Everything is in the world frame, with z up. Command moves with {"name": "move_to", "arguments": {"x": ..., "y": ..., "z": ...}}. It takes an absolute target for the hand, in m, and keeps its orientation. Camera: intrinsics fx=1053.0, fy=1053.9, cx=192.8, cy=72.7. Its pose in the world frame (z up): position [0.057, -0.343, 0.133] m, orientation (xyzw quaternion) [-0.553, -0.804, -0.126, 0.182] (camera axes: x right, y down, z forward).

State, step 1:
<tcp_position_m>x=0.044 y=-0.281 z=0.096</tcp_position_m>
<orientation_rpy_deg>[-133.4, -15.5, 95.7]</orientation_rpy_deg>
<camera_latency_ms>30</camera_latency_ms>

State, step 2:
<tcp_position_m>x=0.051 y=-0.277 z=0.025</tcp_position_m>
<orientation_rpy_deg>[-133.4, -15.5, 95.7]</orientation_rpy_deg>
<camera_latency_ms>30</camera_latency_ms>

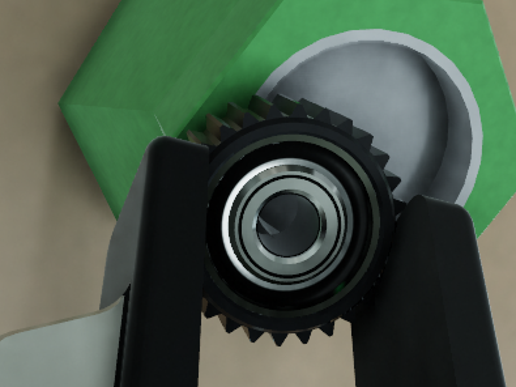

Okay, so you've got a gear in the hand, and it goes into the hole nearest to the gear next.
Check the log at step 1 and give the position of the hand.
x=0.044 y=-0.281 z=0.096
